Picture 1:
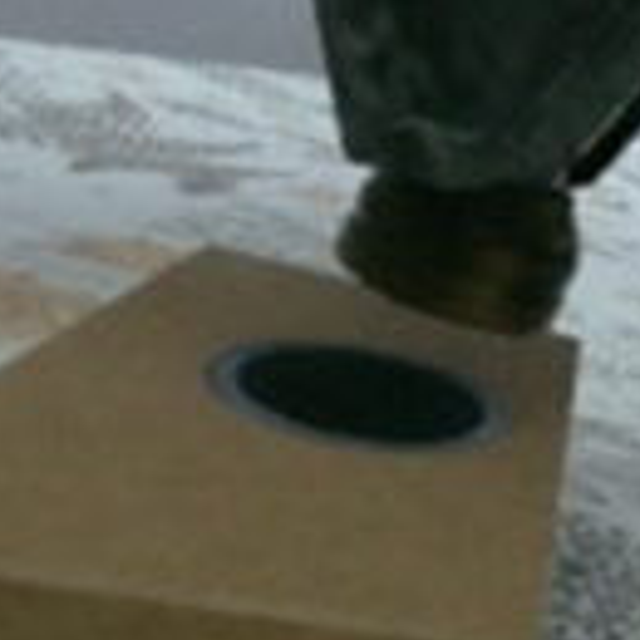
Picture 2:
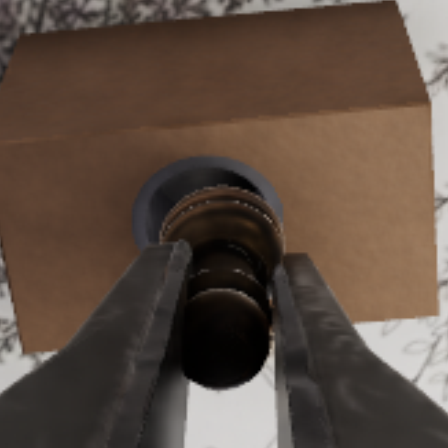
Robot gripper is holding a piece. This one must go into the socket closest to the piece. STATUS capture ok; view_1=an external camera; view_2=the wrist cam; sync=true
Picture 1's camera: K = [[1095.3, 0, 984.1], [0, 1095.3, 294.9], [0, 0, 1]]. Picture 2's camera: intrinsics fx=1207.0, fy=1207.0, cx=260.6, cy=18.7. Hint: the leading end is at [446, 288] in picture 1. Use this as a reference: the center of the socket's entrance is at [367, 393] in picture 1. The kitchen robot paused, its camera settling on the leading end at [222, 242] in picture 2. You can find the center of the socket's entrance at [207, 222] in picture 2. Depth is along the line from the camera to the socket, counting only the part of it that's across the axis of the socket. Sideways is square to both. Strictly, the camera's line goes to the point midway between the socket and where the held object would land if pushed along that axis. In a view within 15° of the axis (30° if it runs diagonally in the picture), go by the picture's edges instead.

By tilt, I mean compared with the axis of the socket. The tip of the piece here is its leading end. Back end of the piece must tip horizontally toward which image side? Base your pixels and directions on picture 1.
Left
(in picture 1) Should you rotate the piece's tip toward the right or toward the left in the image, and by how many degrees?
Toward the right, 7°
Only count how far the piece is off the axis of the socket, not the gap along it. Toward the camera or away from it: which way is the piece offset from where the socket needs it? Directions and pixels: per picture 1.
Toward
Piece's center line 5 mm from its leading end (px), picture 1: [473, 230]
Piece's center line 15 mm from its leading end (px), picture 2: [221, 300]
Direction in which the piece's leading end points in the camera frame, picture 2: [-0.03, -0.28, 0.96]
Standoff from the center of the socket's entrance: 11 mm
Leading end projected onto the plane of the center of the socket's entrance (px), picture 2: [222, 200]
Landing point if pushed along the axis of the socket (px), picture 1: [408, 414]
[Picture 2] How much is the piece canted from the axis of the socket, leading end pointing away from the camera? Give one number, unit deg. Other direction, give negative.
7
